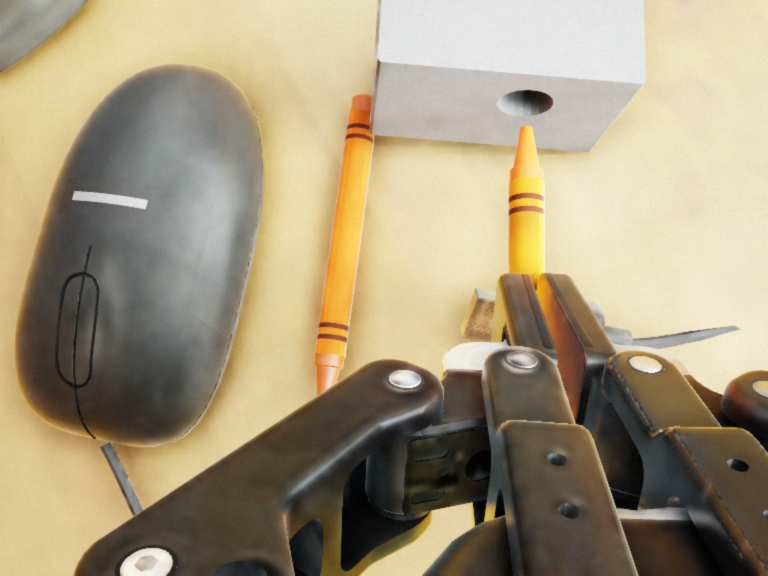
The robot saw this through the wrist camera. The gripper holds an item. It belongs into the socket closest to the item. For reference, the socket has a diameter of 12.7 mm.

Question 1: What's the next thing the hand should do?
It's lined up and straight, so slide it straight in.
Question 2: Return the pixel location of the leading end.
(526, 126)
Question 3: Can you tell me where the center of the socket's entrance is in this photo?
(525, 103)
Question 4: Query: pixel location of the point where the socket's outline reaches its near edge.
(525, 89)
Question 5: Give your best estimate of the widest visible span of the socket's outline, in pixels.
56 px
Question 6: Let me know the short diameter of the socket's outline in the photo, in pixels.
26 px
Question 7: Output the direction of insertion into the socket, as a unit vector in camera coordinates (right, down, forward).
[0.05, -0.97, 0.24]
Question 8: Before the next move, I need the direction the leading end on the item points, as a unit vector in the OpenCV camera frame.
[0.04, -0.97, 0.23]
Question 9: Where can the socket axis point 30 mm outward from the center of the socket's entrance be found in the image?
(523, 226)
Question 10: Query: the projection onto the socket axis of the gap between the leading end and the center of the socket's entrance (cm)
0.51 cm
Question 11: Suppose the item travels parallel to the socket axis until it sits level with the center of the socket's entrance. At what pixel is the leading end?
(526, 106)
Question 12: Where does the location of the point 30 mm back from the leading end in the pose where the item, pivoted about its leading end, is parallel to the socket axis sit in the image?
(524, 250)
